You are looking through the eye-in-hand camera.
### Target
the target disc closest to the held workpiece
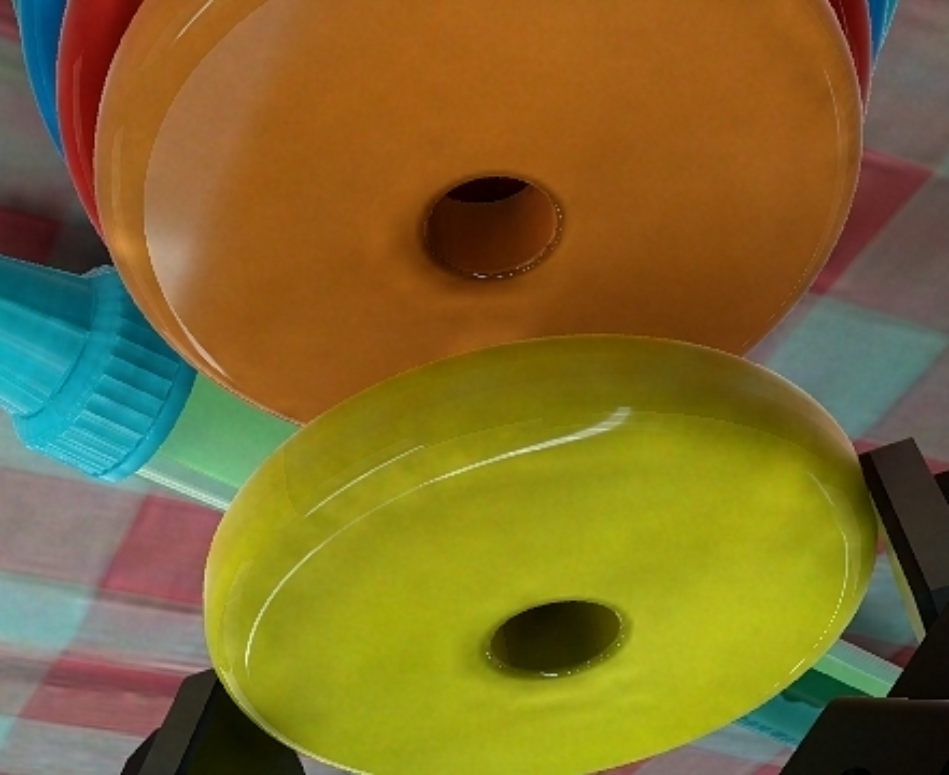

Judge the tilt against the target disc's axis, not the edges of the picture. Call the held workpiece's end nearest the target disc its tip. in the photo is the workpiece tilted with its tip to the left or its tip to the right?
left
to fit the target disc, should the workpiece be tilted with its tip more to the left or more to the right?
right
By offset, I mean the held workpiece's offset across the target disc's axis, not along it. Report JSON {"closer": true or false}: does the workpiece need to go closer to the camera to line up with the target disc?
{"closer": true}
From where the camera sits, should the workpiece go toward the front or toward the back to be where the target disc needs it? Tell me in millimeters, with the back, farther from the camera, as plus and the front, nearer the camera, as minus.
-27.3 mm
